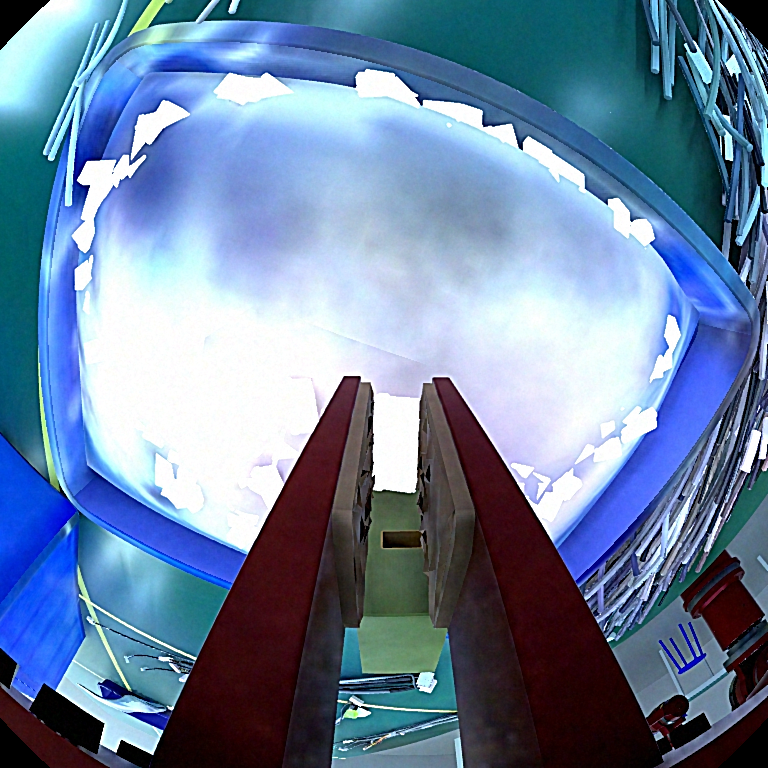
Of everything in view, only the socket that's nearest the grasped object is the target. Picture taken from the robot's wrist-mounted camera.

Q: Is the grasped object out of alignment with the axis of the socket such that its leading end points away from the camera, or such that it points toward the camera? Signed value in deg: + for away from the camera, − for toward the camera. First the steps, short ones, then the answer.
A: If it were straight, the grasped object would be seen about 51° from end-on
It's seen about 63° from end-on
Its tail end leans 63 - 51 = 12° away from the camera, so its leading end points toward the camera
Answer: -12
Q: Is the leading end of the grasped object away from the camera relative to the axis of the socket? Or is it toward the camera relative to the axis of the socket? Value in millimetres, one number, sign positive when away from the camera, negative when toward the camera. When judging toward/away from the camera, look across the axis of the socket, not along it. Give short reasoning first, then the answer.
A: Leading end at [395, 488], socket at [402, 539]
Gap along the axis ≈ 20.0 mm
Pushed straight in, it lands at [393, 548]
Its miss has a component of 9.1 px toward the camera
Scale that way ≈ 2.82 px/mm
Offset = 9.1 / 2.82 = 3.2 mm
Answer: -3.2
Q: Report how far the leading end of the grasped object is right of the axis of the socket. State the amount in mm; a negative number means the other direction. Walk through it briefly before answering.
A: Leading end at [395, 488], socket at [402, 539]
Gap along the axis ≈ 20.0 mm
Pushed straight in, it lands at [393, 548]
Its miss has a component of 8.8 px left
Scale that way ≈ 3.92 px/mm
Offset = 8.8 / 3.92 = 2.2 mm
Answer: -2.2
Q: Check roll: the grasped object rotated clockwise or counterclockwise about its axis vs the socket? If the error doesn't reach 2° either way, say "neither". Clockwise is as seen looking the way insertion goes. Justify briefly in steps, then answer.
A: Across its leading end, its midline runs from [374, 485] to [416, 491]
Matched to the socket, that would run from [373, 488] to [417, 488]
So it's rolled about 17° clockwise
Answer: Clockwise
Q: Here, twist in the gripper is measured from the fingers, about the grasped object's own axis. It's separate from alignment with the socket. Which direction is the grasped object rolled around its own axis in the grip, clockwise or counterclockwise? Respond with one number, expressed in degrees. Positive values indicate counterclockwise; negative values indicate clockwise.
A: -16
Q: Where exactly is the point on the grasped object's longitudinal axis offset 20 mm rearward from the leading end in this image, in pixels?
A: [397, 399]
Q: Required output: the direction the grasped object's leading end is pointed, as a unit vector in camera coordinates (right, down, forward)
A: [-0.01, 0.98, 0.18]
